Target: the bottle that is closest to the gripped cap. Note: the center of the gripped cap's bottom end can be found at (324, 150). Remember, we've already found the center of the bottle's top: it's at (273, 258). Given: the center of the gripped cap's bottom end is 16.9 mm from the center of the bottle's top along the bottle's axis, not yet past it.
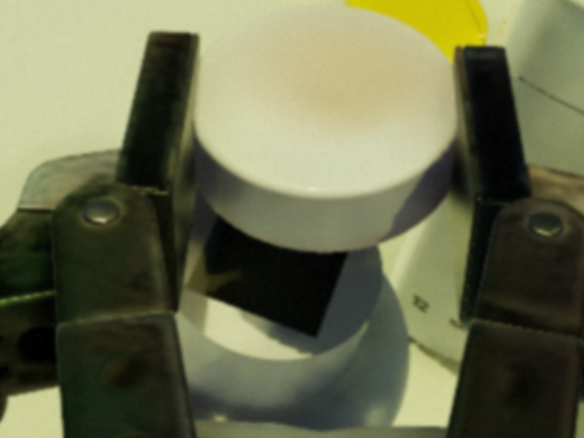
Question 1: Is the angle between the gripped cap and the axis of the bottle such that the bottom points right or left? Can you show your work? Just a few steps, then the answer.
Bottom at (324, 150)
10 mm back along its center line: (325, 102)
If it were straight, that would be at (338, 108)
The difference has a component of 14.4 px left
At about 6.98 px/mm, that's 14.4 / 6.98 = 2.1 mm
Its upper end leans asin(2.1 / 10) = 12° that way, so its bottom points right
Final answer: Right

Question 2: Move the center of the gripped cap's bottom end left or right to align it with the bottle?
Left

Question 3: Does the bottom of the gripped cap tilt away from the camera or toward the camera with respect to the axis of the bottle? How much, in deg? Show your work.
Bottom at (324, 150)
10 mm back along its center line: (325, 102)
If it were straight, that would be at (338, 108)
The difference has a component of 3.1 px away from the camera
At about 5.25 px/mm, that's 3.1 / 5.25 = 0.6 mm
Its upper end leans asin(0.6 / 10) = 3° that way, so its bottom points toward the camera
Final answer: 3° toward

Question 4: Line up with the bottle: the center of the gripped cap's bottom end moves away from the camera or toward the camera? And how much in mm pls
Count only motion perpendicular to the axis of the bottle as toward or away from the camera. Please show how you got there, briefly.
Bottom at (324, 150), bottle at (273, 258)
Gap along the axis ≈ 16.9 mm
Pushed straight on, it lands at (303, 214)
Its miss has a component of 51.6 px away from the camera
Scale that way ≈ 5.25 px/mm
Offset = 51.6 / 5.25 = 9.8 mm
Final answer: 9.8 mm toward
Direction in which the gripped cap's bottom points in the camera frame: [-0.04, 0.70, 0.71]
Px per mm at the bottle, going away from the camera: 5.4
